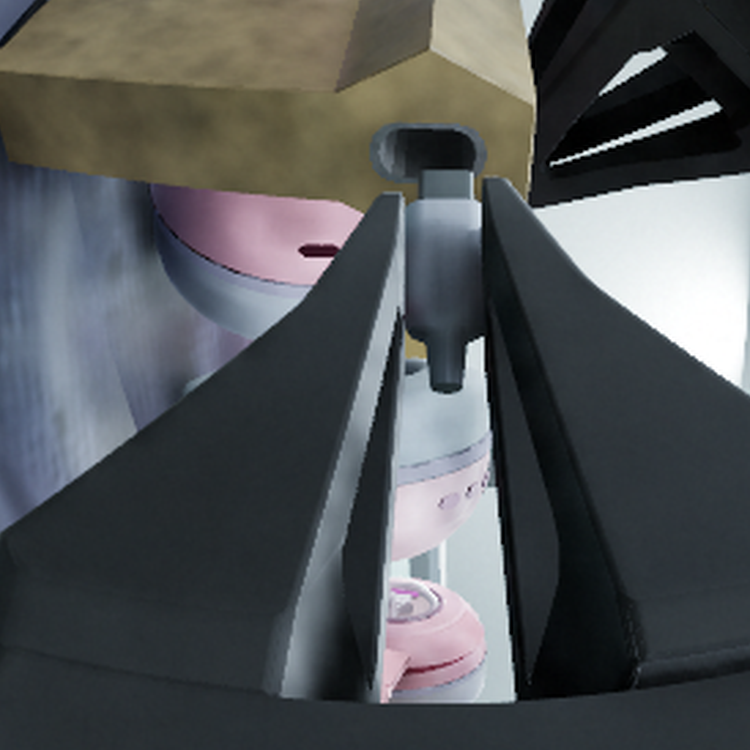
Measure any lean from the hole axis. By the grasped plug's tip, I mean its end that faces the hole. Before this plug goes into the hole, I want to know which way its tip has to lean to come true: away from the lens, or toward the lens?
Away from the lens
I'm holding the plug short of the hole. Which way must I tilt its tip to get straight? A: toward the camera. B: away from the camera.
B
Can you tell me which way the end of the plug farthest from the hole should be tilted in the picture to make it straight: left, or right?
Left
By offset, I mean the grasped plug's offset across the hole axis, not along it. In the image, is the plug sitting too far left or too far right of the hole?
Right
